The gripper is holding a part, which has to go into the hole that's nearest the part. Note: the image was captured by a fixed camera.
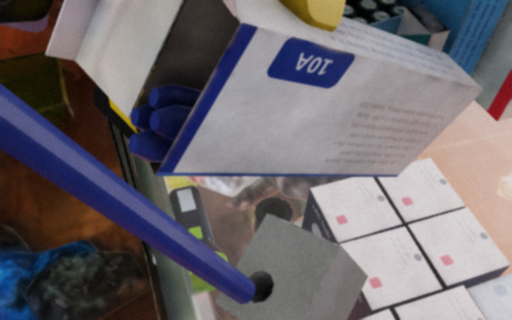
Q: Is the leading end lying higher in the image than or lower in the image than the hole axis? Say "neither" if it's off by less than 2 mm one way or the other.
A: lower

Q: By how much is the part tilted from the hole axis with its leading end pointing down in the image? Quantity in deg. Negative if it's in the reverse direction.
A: +3

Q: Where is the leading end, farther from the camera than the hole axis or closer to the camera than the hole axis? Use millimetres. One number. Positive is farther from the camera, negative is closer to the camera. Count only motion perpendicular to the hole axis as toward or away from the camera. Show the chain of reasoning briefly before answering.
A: Leading end at x=244, y=291, hole at x=259, y=286
Gap along the axis ≈ 16.6 mm
Pushed straight in, it lands at x=267, y=305
Its miss has a component of 16.6 px closer to the camera
Scale that way ≈ 2.56 px/mm
Offset = 16.6 / 2.56 = 6.5 mm
Answer: -6.5

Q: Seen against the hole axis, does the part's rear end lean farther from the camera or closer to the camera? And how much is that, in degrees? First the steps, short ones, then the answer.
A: If it were straight, the part would be seen about 32° from end-on
It's seen about 38° from end-on
Its rear end leans 38 - 32 = 6° farther from the camera, so its leading end points closer to the camera
Answer: farther, 6 degrees
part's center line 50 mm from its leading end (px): x=137, y=215
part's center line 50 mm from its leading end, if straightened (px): x=143, y=232
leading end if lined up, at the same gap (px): x=236, y=272
